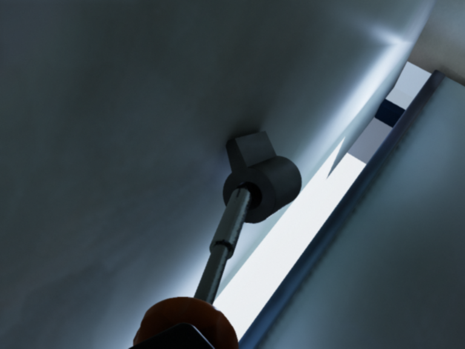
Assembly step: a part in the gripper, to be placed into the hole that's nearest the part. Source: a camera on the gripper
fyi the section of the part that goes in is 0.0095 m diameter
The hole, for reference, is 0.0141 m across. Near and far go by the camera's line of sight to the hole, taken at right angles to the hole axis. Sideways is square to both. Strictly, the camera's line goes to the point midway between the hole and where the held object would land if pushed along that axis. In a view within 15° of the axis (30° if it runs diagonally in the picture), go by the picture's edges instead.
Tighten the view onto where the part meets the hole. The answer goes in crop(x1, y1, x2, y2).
crop(180, 140, 280, 240)
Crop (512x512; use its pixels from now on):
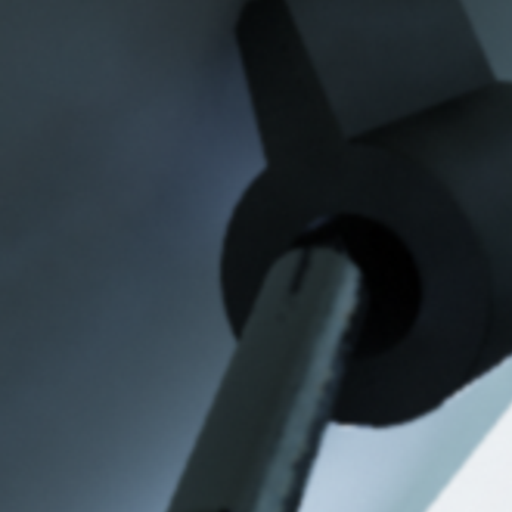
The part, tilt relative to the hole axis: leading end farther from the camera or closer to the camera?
Farther
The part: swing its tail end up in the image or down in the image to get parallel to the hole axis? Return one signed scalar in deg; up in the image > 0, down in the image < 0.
18
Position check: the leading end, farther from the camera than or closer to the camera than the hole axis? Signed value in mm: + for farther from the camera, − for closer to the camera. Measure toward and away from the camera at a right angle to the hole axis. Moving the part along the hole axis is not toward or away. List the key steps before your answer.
Leading end at [337, 241], hole at [351, 286]
Gap along the axis ≈ 3.4 mm
Pushed straight in, it lands at [351, 234]
Its miss has a component of 23.0 px closer to the camera
Scale that way ≈ 9.59 px/mm
Offset = 23.0 / 9.59 = 2.4 mm
Answer: -2.4
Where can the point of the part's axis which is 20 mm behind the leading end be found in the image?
[302, 338]
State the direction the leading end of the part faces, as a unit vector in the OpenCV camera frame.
[0.17, -0.39, 0.90]
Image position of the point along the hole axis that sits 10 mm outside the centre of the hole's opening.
[308, 308]
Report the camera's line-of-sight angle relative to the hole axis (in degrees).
26
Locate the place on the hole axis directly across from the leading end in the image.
[337, 293]
